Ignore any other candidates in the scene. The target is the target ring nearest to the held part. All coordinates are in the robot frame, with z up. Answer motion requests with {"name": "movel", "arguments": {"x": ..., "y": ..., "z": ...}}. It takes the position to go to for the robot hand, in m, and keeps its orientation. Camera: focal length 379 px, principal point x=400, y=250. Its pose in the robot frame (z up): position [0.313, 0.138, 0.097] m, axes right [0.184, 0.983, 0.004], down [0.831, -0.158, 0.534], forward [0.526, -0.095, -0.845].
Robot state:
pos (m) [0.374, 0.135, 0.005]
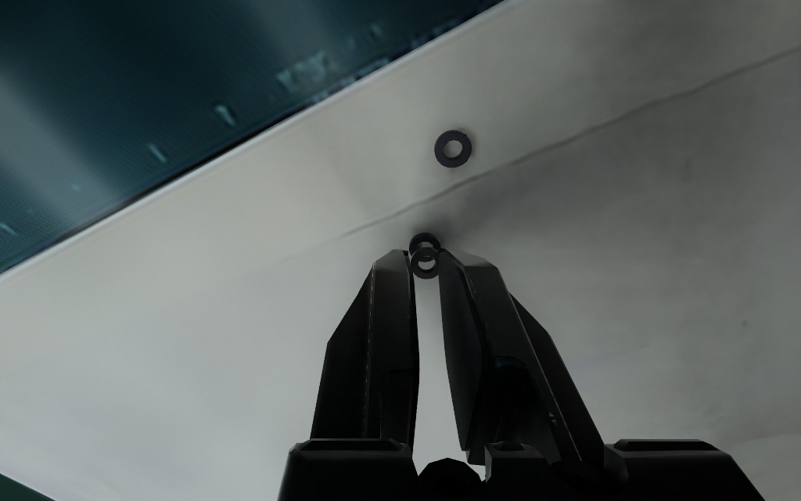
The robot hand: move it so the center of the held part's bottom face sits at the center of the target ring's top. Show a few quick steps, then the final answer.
Now at [0.374, 0.135, 0.005]
Move by [-0.002, 0.000, -0.004]
x: 0.374 - 0.002 = 0.372
y: 0.135 + 0.000 = 0.135
z: 0.005 - 0.004 = 0.001
Answer: {"name": "movel", "arguments": {"x": 0.372, "y": 0.135, "z": 0.001}}
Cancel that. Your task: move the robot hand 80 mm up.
{"name": "movel", "arguments": {"x": 0.374, "y": 0.135, "z": 0.085}}
